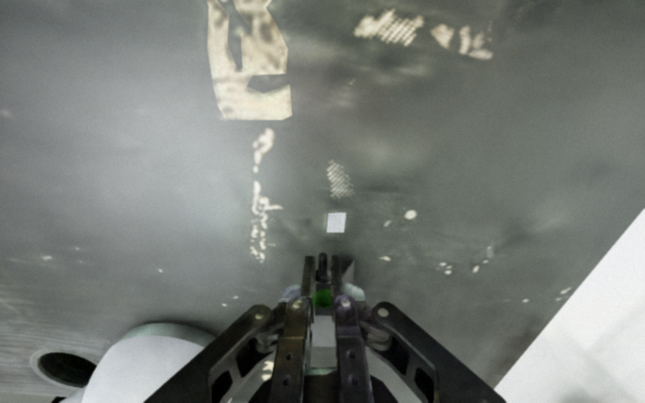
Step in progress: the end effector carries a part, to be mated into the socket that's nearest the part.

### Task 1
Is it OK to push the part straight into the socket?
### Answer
Not yet. Swing the part's tail end 4° to the near side, pivoting on its leading end. Shift the part 1.6 mm right and 2.2 mm to the near side. Then slide it straight in.
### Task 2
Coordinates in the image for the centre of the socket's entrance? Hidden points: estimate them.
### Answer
[324, 298]
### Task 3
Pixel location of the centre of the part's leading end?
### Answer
[322, 280]
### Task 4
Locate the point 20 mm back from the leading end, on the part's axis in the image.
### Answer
[322, 256]
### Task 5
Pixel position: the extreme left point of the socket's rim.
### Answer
[314, 298]
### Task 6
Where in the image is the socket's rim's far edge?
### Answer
[324, 290]
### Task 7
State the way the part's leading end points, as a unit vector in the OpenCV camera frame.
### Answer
[-0.02, 0.93, 0.37]
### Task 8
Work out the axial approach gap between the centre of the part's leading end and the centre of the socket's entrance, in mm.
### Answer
15.4 mm
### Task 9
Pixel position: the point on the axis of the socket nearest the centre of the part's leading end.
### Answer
[324, 282]
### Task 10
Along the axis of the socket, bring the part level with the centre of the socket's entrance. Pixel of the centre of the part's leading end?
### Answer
[322, 295]
